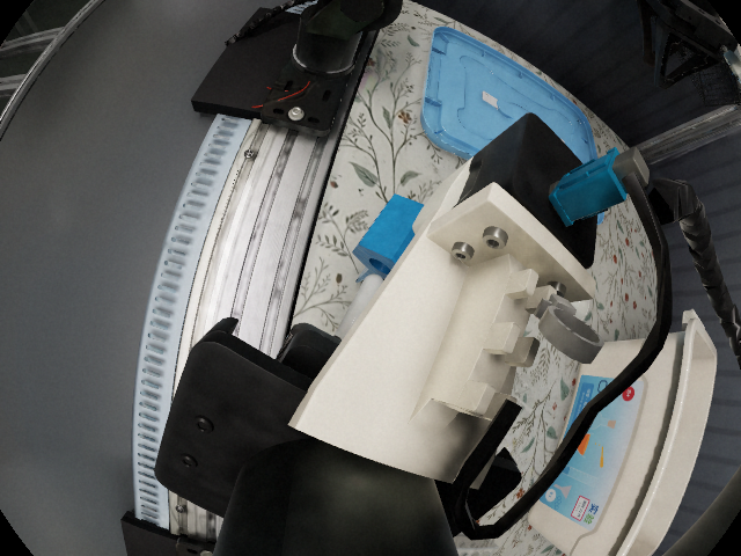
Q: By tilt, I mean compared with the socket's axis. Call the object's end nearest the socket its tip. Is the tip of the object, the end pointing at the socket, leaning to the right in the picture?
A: No
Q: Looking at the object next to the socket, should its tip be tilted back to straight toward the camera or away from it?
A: Its tip should be tilted back toward the camera.
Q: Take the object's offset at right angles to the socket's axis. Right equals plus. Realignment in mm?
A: -1.9 mm
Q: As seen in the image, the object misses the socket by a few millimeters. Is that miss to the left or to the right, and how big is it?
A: To the right, 1.9 mm
